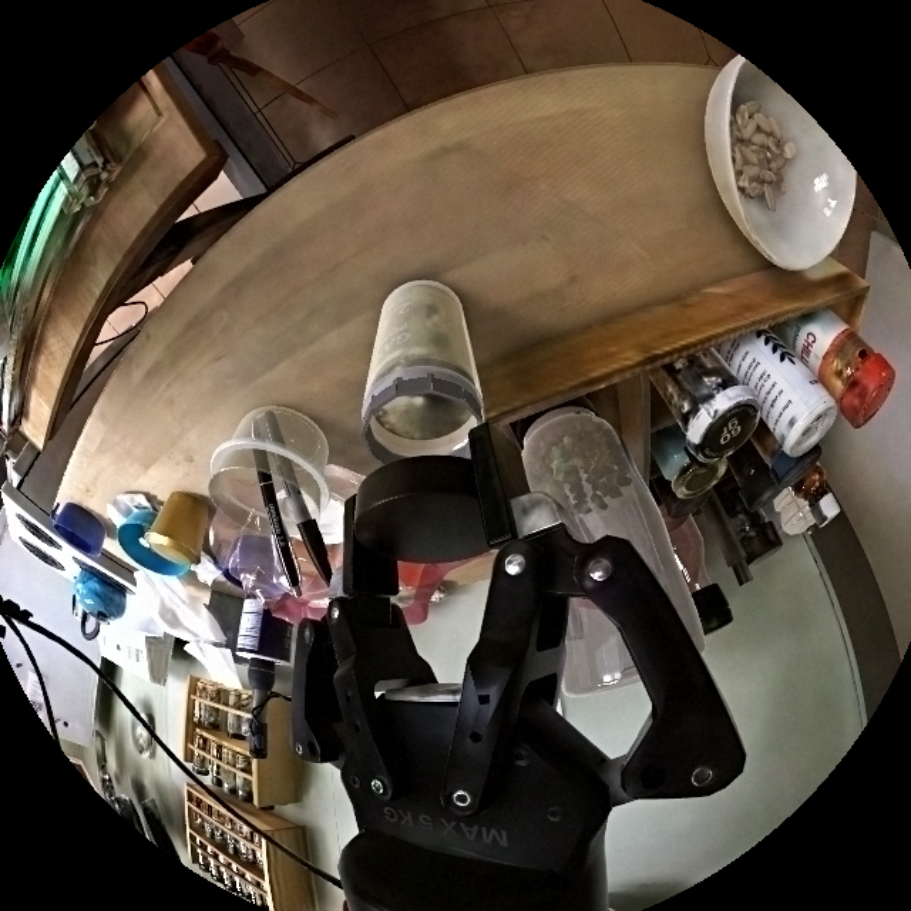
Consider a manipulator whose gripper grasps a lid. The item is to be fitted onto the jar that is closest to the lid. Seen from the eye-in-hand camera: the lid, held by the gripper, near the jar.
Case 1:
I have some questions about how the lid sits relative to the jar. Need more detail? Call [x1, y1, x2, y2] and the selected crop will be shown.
[280, 350, 500, 570]
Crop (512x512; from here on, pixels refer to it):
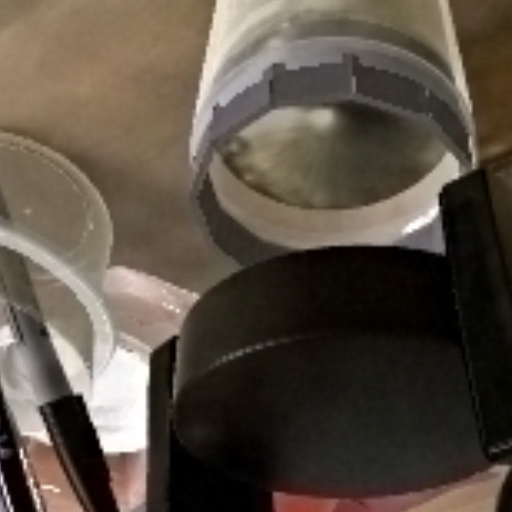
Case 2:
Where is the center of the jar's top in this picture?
(334, 208)
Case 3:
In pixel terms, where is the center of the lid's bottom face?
(355, 353)
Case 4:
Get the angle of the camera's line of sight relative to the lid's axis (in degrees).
59
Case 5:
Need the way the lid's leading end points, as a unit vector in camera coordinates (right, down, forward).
[-0.06, -0.78, 0.63]
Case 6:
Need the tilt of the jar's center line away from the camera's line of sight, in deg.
45
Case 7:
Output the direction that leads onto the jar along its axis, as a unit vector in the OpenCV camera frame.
[-0.08, -0.74, 0.67]
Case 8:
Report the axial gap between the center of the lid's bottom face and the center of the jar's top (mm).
23.0
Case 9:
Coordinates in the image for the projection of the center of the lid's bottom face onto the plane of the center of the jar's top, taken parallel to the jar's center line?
(350, 238)
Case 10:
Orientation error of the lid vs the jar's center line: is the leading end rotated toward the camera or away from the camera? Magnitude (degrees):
3° toward
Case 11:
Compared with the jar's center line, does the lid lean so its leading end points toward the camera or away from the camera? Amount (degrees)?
3° toward
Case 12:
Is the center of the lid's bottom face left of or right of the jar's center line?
right
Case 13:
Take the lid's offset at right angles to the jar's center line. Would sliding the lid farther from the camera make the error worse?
Yes
